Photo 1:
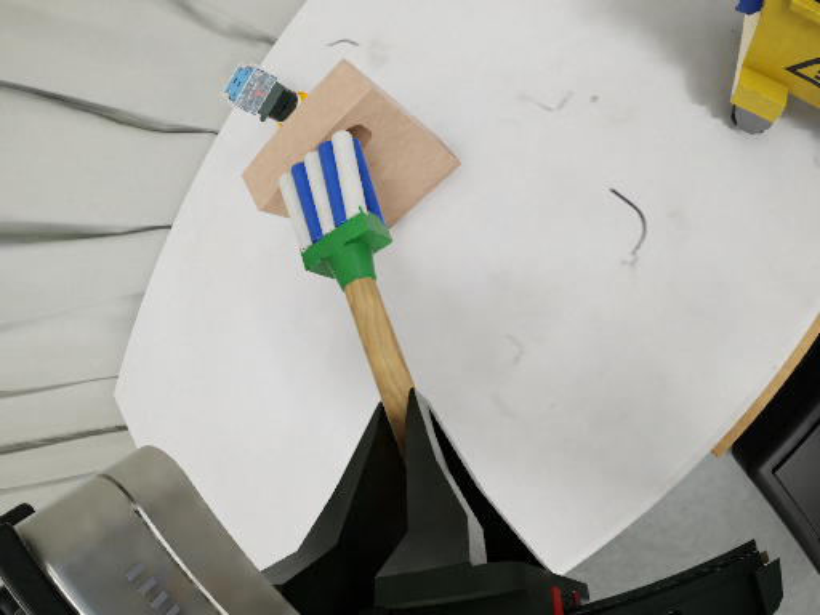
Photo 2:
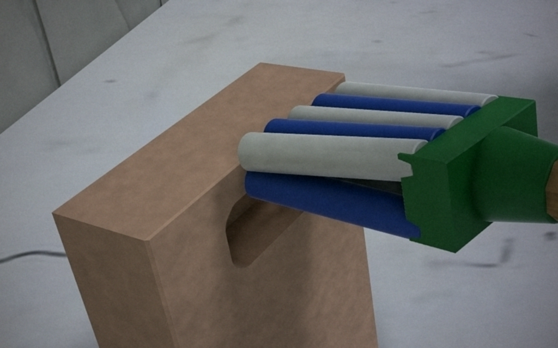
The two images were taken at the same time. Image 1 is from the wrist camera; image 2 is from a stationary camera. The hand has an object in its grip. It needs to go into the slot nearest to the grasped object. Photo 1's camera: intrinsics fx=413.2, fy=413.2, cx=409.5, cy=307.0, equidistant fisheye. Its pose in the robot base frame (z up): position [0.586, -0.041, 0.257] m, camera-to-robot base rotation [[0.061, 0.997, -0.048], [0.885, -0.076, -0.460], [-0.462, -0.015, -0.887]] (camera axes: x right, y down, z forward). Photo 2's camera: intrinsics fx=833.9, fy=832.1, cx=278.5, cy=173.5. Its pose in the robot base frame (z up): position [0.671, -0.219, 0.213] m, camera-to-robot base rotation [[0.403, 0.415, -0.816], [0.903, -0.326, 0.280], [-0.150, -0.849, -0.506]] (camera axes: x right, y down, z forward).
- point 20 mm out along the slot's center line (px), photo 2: [344, 217]
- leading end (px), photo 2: [300, 136]
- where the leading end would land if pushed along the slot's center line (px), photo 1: [308, 146]
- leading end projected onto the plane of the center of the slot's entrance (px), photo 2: [262, 129]
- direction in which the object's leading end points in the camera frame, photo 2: [-0.70, -0.17, 0.69]
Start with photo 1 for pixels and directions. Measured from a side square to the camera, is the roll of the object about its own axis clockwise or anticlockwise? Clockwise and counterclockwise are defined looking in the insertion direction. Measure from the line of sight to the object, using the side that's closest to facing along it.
anticlockwise
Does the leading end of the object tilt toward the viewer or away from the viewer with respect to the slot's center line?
away
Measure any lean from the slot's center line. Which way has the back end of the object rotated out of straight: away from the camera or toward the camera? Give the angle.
Toward the camera, 2°
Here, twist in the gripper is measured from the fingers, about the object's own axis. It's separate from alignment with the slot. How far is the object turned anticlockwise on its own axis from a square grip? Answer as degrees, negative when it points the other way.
-1
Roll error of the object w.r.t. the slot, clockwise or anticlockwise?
clockwise
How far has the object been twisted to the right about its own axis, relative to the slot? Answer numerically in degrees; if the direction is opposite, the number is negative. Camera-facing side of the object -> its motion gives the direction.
4
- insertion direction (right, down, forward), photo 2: [-0.82, -0.18, 0.54]
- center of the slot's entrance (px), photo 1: [337, 157]
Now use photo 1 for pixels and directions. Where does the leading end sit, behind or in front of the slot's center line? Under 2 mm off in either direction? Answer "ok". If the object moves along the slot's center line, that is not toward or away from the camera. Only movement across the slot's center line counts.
in front
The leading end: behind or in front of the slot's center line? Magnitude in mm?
in front, 20 mm
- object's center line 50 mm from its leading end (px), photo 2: [482, 171]
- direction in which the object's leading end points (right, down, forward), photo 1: [-0.35, -0.88, 0.31]
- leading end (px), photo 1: [317, 160]
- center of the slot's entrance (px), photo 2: [278, 201]
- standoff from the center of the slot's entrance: 11 mm
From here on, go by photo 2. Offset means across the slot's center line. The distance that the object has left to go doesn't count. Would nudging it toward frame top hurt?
Yes
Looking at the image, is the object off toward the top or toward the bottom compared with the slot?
It's off toward the top of the image.
